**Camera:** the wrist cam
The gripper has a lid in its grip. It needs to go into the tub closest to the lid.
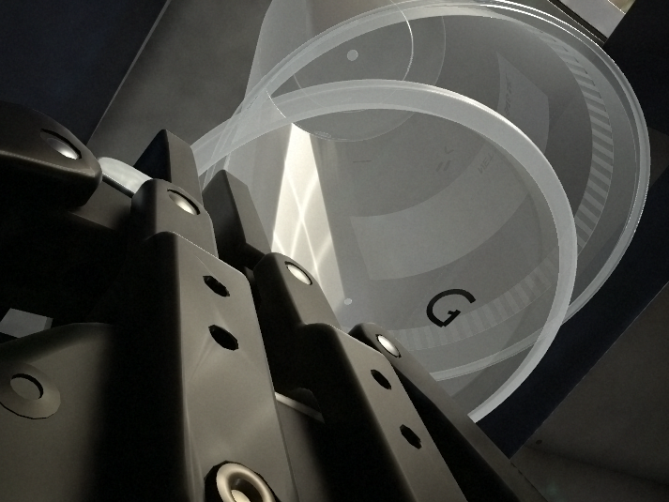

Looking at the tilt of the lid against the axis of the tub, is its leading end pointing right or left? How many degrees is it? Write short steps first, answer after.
Leading end at [347, 300]
10 mm back along its center line: [356, 324]
If it were straight, that would be at [353, 326]
The difference has a component of 3.3 px right
At about 4.06 px/mm, that's 3.3 / 4.06 = 0.8 mm
Its rear end leans asin(0.8 / 10) = 5° that way, so its leading end points left
Answer: left, 5 deg
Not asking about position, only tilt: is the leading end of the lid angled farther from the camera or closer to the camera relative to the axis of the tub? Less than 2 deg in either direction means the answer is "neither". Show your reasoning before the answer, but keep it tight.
If it were straight, the lid would be seen about 41° from end-on
It's seen about 38° from end-on
Its rear end leans 41 - 38 = 3° closer to the camera, so its leading end points farther from the camera
Answer: farther
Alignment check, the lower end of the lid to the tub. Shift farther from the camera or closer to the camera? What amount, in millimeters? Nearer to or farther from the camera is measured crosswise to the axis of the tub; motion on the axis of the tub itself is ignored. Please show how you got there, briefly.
Leading end at [347, 300], tub at [425, 232]
Gap along the axis ≈ 11.4 mm
Pushed straight in, it lands at [341, 273]
Its miss has a component of 14.2 px farther from the camera
Scale that way ≈ 2.93 px/mm
Offset = 14.2 / 2.93 = 4.8 mm
Answer: closer, 4.8 mm
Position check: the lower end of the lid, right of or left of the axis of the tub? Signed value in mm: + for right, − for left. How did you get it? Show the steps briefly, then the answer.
Leading end at [347, 300], tub at [425, 232]
Gap along the axis ≈ 11.4 mm
Pushed straight in, it lands at [341, 273]
Its miss has a component of 91.6 px left
Scale that way ≈ 3.75 px/mm
Offset = 91.6 / 3.75 = 24.4 mm
Answer: -24.4
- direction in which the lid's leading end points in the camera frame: [-0.15, -0.54, 0.83]
